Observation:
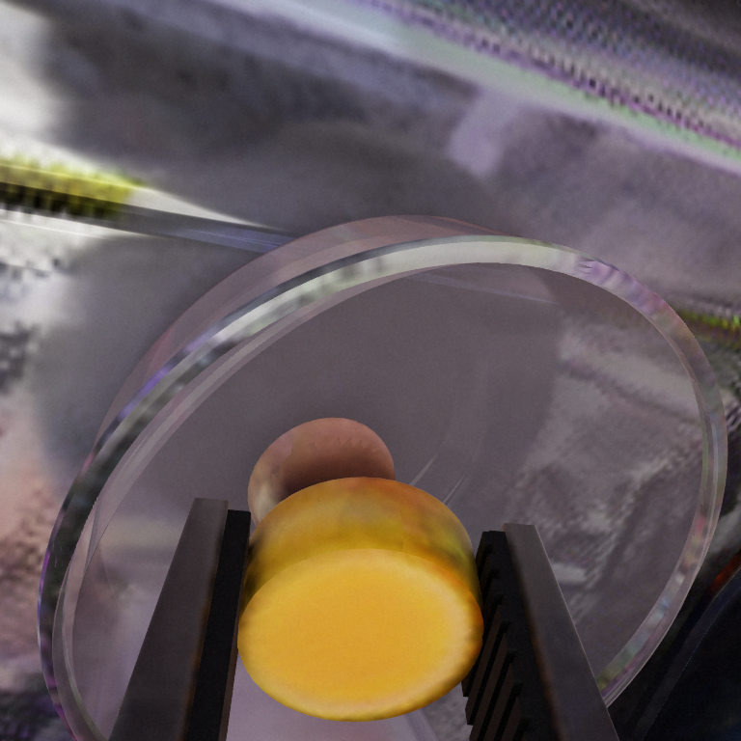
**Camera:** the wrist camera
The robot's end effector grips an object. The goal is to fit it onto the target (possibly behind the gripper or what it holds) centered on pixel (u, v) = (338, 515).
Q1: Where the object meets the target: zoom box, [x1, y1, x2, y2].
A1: [220, 351, 610, 741]
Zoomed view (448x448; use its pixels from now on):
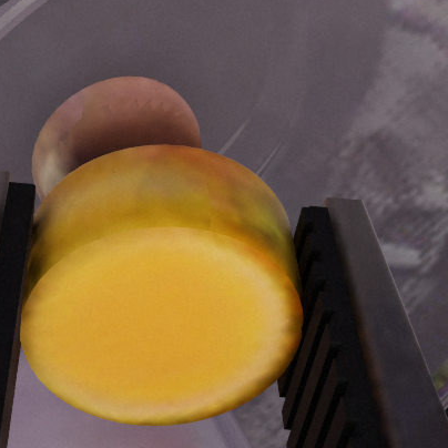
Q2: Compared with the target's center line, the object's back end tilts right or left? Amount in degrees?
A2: 17° left
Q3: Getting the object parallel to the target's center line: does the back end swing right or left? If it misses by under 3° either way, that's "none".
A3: right
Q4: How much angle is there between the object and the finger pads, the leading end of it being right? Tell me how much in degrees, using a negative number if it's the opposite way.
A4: +1
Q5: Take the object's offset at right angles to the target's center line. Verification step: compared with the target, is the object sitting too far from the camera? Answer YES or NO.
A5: NO
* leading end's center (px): (159, 244)
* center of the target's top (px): (135, 188)
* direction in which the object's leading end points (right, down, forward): [-0.02, -0.48, 0.88]
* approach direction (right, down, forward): [-0.33, -0.44, 0.83]
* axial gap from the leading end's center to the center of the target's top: 12 mm
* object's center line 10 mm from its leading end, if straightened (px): (187, 300)
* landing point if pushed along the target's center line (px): (130, 187)
